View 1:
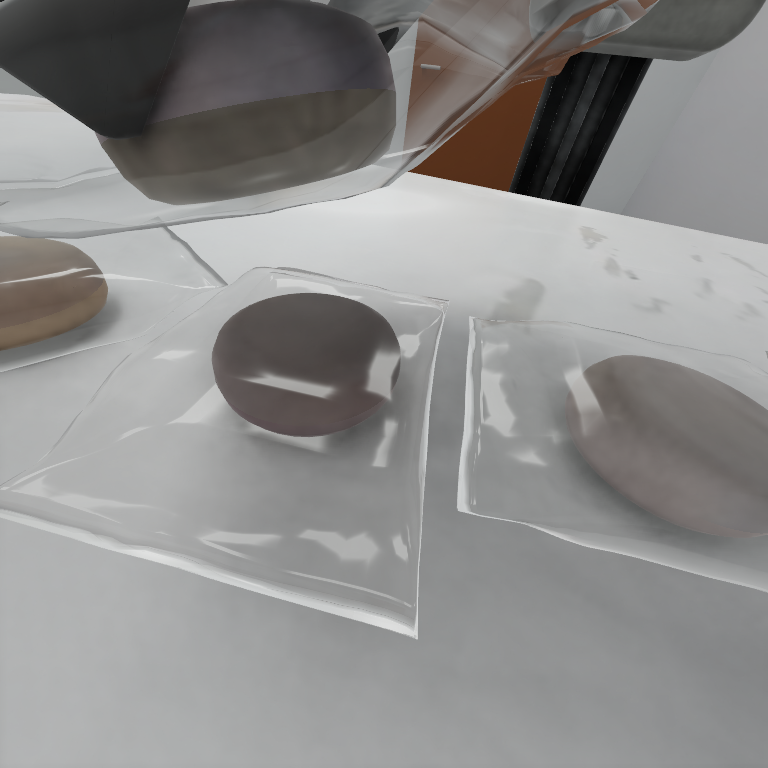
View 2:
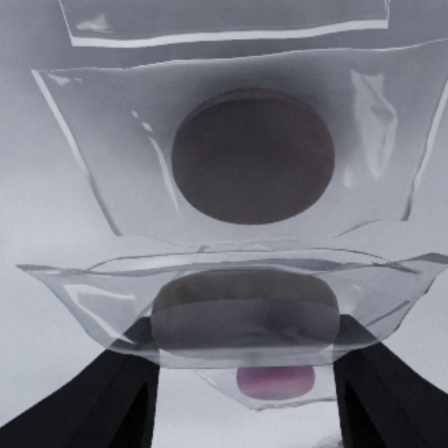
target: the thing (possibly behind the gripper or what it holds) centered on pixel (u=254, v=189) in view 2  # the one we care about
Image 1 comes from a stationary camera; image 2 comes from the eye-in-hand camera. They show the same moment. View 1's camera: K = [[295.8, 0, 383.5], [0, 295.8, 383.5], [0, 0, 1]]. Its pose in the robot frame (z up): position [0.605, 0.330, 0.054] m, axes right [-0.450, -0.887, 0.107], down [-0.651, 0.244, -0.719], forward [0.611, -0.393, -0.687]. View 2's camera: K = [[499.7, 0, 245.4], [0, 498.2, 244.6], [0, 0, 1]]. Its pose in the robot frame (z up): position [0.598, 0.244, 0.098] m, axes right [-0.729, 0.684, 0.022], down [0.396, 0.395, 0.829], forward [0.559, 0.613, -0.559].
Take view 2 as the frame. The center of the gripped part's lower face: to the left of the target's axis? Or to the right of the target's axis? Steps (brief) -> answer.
Leading end at x=243, y=279, target at x=254, y=189
Gap along the axis ≈ 22.0 mm
Pushed straight on, it lands at x=242, y=204
Its miss has a component of 13.0 px to the left
Scale that way ≈ 4.0 px/mm
Offset = 13.0 / 4.0 = 3.2 mm
So: left

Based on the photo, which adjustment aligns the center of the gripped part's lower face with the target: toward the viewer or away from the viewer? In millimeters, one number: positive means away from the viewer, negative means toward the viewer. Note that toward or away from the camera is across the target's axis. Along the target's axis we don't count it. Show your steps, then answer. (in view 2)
View 2: leading end at x=243, y=279, target at x=254, y=189
View 1: leading end at x=279, y=194, target at x=310, y=322
Let g be the gap along the axis, d the offset away from view 2's camera, and s the offset to the right in view 2
s ≈ -3.3 mm
In view 2 it looks 20.5 mm out along the axis: 0.76 g + 0.65 d + 0.01 s = 20.5
In view 1 it looks -3.6 mm across the axis (right is positive): -0.89 d - 0.46 s = -3.6
Solving: g = 22.1 mm, d = 5.8 mm
So: -5.8

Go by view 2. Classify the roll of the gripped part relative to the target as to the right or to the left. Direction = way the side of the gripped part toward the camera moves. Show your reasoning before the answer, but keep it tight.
Across its leading end, its midline runs from x=134, y=282 to x=354, y=276
Matched to the target, that would run from x=135, y=283 to x=354, y=275
So it's rolled about 2° to the right
So: right

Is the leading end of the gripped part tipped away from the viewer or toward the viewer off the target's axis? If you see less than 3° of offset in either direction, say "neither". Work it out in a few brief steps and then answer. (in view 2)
Leading end at x=243, y=279
10 mm back along its center line: x=244, y=322
If it were straight, that would be at x=244, y=318
The difference has a component of 5.2 px away from the viewer
At about 1.95 px/mm, that's 5.2 / 1.95 = 2.7 mm
Its back end leans asin(2.7 / 10) = 16° that way, so its leading end points toward the viewer
So: toward

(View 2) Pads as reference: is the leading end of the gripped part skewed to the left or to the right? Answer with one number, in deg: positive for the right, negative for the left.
-1
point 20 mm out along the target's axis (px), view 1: x=303, y=218
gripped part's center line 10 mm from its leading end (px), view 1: x=254, y=117
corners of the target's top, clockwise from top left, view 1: x=106, y=364, x=259, y=260, x=435, y=296, x=406, y=438
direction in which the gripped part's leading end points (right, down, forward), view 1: [0.15, 0.76, 0.63]
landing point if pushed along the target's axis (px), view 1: x=293, y=309
